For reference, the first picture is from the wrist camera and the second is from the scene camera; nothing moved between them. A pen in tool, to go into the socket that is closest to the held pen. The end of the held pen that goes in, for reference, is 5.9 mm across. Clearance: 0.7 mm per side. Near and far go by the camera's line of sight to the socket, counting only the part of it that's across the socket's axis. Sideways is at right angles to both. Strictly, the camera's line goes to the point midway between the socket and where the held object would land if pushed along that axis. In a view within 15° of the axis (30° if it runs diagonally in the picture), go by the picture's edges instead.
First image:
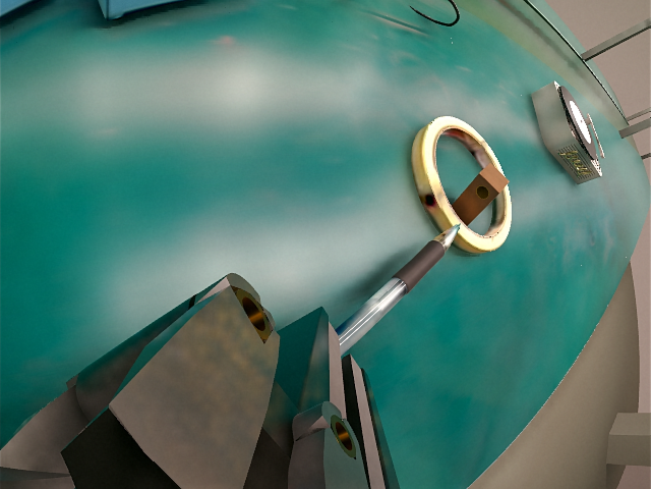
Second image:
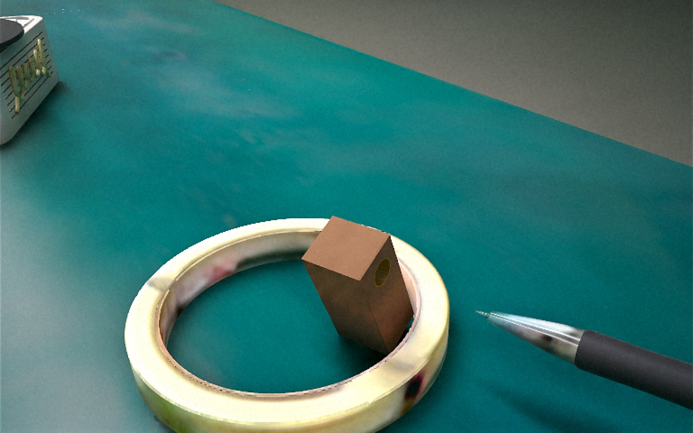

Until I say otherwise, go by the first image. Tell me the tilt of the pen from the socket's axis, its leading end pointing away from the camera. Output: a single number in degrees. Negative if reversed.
+1

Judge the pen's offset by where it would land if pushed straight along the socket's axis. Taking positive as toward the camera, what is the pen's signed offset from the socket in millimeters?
-8.2 mm

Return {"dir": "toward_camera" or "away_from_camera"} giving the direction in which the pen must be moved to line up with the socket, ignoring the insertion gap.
{"dir": "toward_camera"}

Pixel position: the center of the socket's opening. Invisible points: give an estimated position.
[482, 192]

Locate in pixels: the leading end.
[460, 223]

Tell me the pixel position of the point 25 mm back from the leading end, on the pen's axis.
[437, 247]

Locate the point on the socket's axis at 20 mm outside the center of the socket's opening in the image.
[468, 207]

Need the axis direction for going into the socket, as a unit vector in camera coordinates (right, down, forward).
[0.71, -0.49, 0.51]

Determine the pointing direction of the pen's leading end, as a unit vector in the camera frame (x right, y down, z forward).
[0.70, -0.48, 0.53]

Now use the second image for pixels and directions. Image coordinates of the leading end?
[476, 311]

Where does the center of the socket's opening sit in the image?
[382, 272]

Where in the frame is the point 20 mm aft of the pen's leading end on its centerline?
[554, 338]

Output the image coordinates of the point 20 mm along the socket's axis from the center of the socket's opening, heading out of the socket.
[451, 297]

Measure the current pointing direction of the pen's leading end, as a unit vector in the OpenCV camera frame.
[-0.82, -0.25, 0.51]

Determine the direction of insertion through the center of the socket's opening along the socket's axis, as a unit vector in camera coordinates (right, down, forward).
[-0.82, -0.26, 0.50]

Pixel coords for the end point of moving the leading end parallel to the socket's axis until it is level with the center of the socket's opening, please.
[393, 281]

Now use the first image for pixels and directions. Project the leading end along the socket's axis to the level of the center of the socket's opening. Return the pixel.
[478, 204]
